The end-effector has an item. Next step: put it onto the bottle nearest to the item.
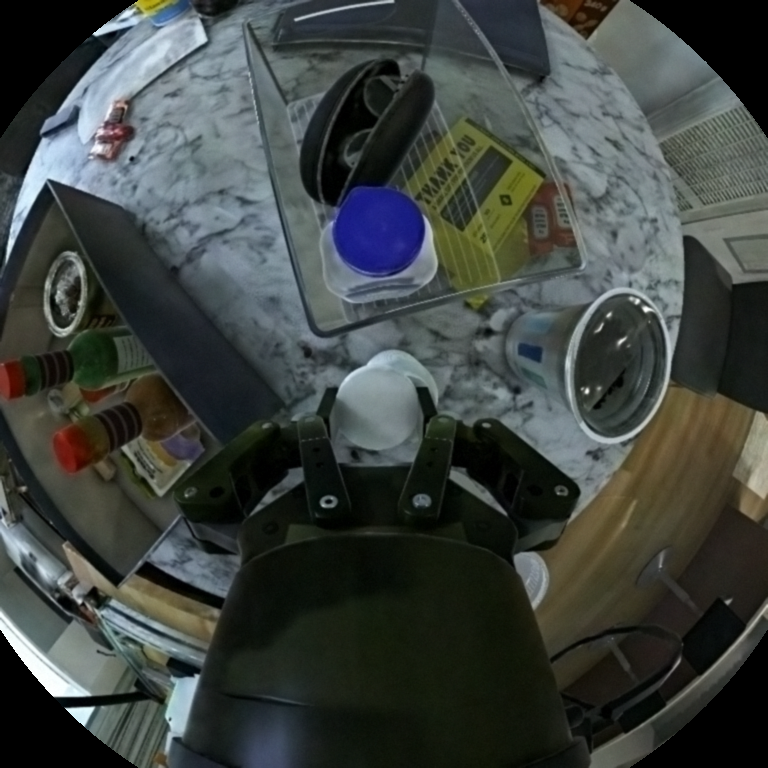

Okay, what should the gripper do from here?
Swing the item's tail end 3° toward the viewer, pivoting on its leading end. Move the item 14.1 mm to the right and 7.8 mm away from the viewer. Then push it straight on.
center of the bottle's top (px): (403, 409)
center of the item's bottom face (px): (377, 404)
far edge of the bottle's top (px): (408, 440)
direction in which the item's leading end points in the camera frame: [-0.03, -0.26, 0.97]
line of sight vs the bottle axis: 17°
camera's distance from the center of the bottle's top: 18.6 cm
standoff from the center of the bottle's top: 7.2 mm
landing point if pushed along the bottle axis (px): (377, 401)
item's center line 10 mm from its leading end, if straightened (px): (377, 409)
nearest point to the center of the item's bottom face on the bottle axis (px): (404, 412)
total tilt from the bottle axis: 3°
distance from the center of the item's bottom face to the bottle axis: 16.1 mm
